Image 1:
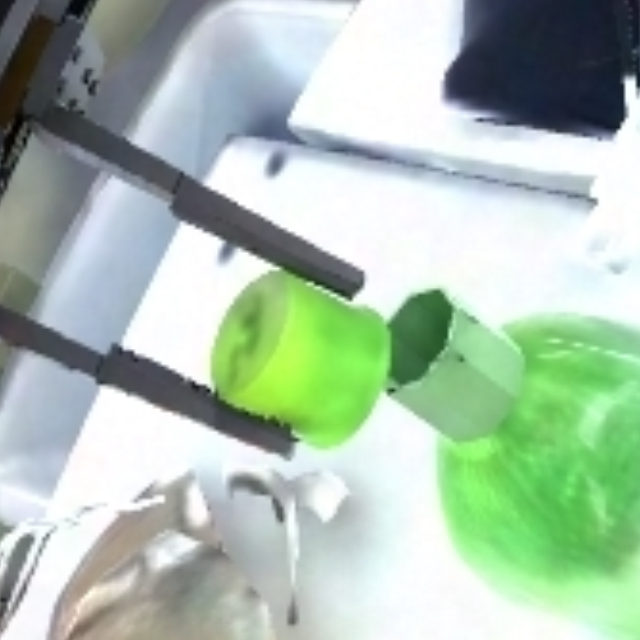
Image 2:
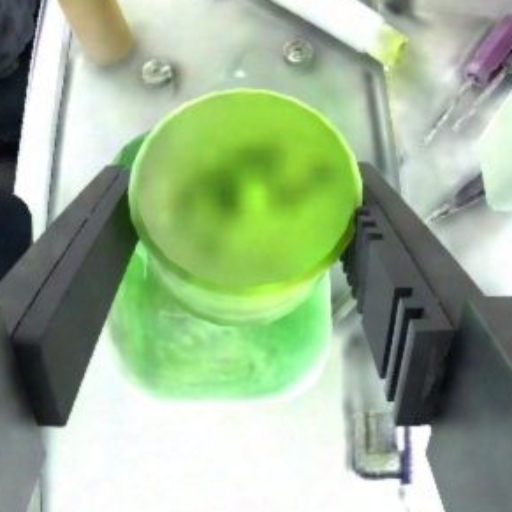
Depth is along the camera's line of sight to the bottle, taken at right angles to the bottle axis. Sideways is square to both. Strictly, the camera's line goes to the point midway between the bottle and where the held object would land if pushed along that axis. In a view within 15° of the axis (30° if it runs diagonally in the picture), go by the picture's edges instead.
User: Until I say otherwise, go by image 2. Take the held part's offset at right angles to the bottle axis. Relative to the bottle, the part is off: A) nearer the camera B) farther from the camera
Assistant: A
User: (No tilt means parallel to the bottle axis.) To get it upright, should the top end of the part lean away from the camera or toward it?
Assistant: away
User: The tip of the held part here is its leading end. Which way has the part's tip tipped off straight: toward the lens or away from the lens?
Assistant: Away from the lens, by 2°.
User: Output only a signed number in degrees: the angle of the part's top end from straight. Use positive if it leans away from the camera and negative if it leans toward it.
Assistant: -2
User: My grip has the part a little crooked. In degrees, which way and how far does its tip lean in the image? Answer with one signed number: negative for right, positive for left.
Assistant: 3°
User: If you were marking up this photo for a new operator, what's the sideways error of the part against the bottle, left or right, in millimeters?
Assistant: Right, 9.1 mm
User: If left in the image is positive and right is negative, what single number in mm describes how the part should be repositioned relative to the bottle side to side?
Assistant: +9.1 mm
